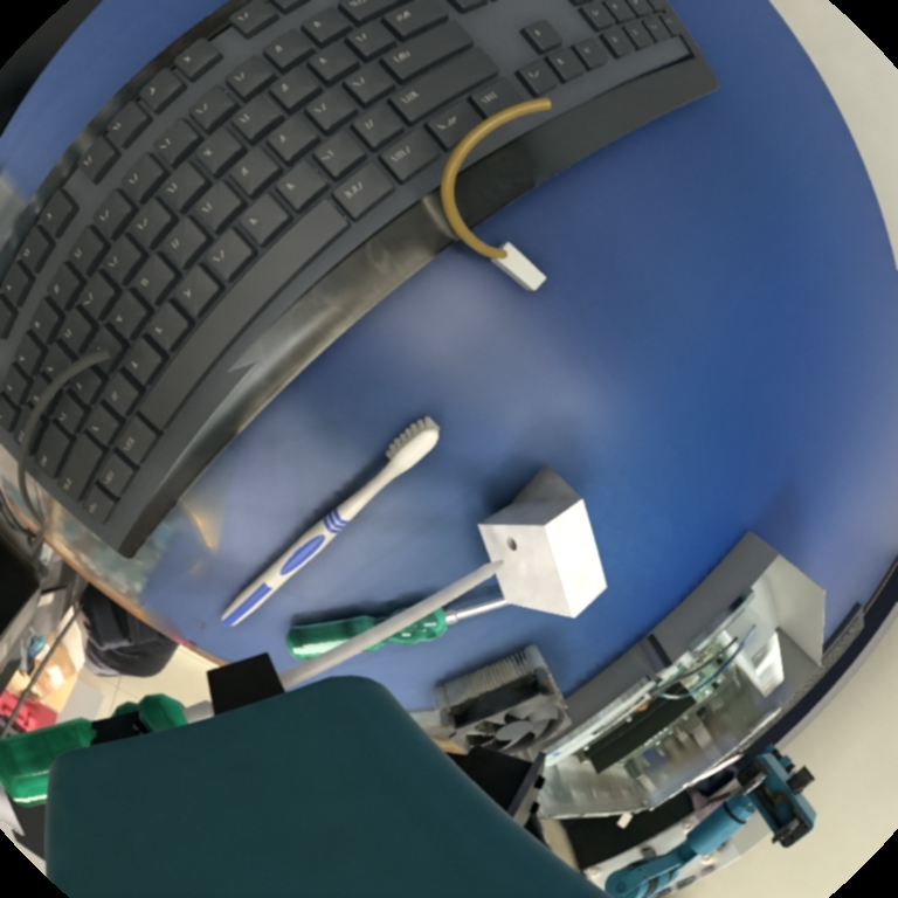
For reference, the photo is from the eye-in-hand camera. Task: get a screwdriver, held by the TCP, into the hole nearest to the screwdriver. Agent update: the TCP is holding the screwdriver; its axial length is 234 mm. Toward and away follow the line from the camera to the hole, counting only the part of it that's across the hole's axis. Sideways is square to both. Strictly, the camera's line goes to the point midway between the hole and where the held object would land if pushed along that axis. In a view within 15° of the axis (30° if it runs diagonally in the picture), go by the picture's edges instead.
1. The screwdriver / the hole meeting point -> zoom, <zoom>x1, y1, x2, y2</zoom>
<zoom>430, 510, 550, 630</zoom>
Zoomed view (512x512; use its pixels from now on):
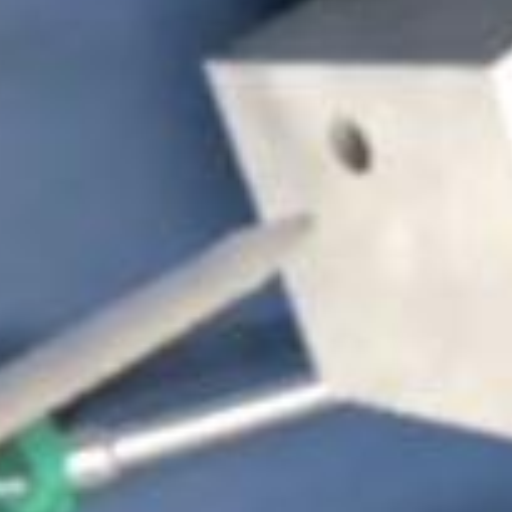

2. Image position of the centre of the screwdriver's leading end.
(311, 219)

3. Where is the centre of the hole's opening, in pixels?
(349, 145)

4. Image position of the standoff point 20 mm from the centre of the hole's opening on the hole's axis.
(215, 231)

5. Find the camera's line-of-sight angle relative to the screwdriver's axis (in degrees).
50.9

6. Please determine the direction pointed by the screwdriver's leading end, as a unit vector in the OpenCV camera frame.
[0.74, -0.24, 0.63]

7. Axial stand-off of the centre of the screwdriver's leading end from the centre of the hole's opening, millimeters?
3 mm

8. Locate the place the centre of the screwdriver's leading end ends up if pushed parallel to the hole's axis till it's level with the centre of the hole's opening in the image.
(331, 206)

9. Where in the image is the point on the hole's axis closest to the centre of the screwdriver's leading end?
(329, 158)

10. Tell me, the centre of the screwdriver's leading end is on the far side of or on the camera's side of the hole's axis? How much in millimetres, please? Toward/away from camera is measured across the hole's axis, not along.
10 mm to the far side

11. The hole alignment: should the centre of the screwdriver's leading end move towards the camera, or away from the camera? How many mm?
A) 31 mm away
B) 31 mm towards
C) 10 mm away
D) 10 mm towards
D

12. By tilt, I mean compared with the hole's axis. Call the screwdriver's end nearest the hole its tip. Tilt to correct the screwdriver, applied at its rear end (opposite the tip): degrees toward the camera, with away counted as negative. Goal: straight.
-6.7°

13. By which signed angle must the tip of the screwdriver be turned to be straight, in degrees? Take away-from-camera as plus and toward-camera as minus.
-6.7°

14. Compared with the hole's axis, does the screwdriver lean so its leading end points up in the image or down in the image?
Down

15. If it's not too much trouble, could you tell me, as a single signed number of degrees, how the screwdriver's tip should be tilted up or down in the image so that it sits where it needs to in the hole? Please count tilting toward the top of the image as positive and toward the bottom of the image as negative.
+1.5°
